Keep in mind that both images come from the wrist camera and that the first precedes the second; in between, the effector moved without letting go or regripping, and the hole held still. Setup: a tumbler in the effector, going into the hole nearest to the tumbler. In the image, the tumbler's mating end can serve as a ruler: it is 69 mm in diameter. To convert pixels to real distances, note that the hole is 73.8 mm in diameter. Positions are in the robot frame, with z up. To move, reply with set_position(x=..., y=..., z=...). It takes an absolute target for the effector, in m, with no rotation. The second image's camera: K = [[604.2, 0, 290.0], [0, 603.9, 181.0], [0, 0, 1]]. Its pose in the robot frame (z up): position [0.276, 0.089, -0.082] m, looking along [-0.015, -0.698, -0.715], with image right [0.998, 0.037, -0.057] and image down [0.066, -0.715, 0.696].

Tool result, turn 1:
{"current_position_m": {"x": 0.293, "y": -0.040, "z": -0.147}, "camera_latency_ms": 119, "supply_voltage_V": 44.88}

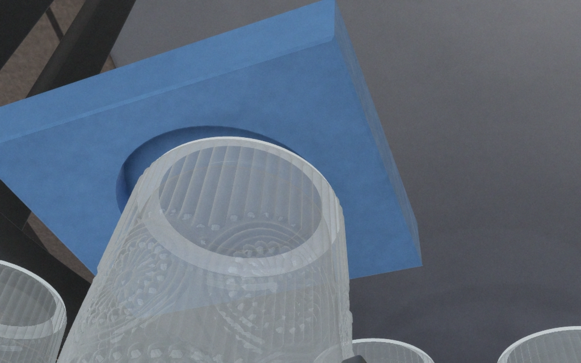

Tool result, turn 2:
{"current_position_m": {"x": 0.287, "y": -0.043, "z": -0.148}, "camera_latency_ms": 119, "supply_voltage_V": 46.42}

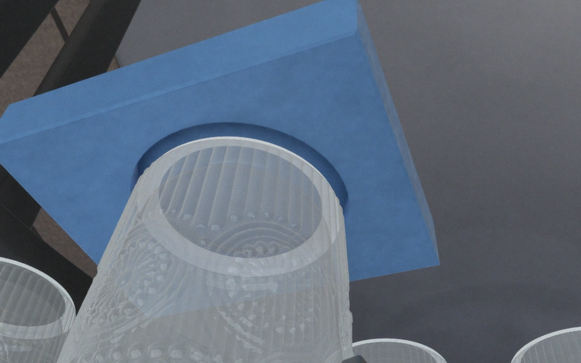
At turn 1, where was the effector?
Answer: {"x": 0.293, "y": -0.040, "z": -0.147}
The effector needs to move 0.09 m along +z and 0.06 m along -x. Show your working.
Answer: Now at {"x": 0.287, "y": -0.043, "z": -0.148}
Move by {"x": -0.060, "y": 0.000, "z": 0.090}
x: 0.287 - 0.060 = 0.227
y: -0.043 + 0.000 = -0.043
z: -0.148 + 0.090 = -0.058
Final answer: set_position(x=0.227, y=-0.043, z=-0.058)
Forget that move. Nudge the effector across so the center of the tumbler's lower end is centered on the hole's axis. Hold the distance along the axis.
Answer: set_position(x=0.286, y=-0.046, z=-0.148)
